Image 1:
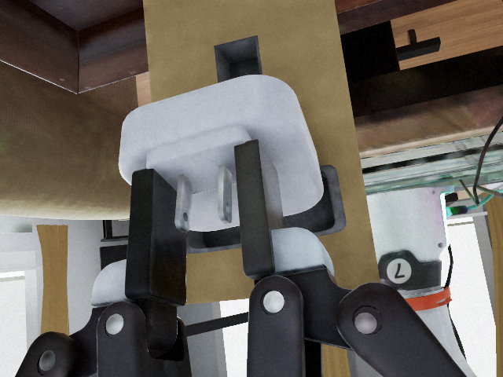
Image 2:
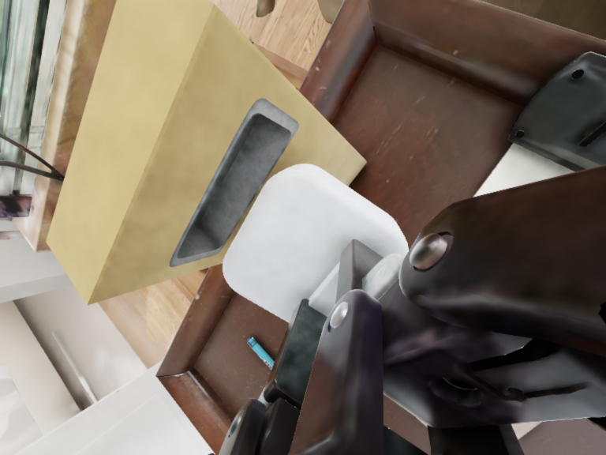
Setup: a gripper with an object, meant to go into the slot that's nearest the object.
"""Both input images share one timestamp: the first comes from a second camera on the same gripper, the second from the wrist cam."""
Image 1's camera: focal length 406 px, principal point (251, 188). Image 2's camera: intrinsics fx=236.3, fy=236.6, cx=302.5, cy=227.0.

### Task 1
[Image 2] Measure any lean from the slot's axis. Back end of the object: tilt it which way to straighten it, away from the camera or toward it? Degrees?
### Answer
Toward the camera, 16°

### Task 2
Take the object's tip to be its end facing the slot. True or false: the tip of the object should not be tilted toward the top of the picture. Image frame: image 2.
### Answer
False

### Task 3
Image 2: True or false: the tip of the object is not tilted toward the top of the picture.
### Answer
True

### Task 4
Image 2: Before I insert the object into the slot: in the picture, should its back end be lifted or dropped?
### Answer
Dropped

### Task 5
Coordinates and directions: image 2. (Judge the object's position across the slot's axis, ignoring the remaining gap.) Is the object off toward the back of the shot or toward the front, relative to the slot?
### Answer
Toward the back

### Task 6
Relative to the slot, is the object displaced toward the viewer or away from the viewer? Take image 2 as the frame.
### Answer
Away from the viewer

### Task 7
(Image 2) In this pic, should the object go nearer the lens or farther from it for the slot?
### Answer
Nearer
